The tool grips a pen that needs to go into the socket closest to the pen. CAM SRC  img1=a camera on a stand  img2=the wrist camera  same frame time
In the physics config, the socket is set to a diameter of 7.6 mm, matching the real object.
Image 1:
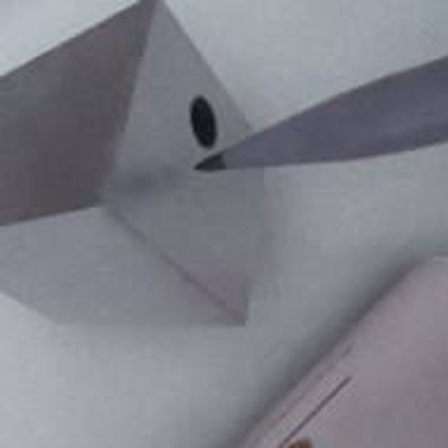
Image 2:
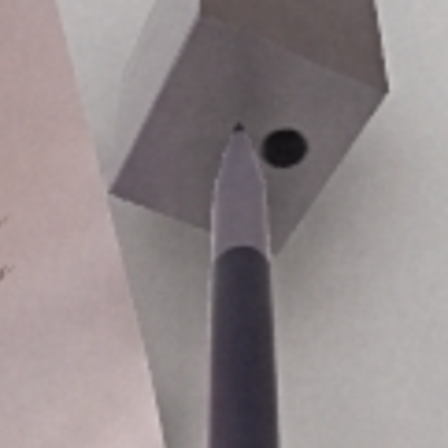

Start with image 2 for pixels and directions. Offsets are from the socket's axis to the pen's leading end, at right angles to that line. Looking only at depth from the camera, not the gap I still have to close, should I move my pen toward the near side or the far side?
Toward the far side.
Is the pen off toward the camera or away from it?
toward
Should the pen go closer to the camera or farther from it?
Farther
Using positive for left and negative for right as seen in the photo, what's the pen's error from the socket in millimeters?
+8 mm
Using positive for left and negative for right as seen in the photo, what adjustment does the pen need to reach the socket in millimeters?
-8 mm
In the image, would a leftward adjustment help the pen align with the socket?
No
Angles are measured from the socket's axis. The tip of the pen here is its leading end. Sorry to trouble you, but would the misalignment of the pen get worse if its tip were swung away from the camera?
Yes
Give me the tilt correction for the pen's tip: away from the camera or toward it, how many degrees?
Toward the camera, 5°
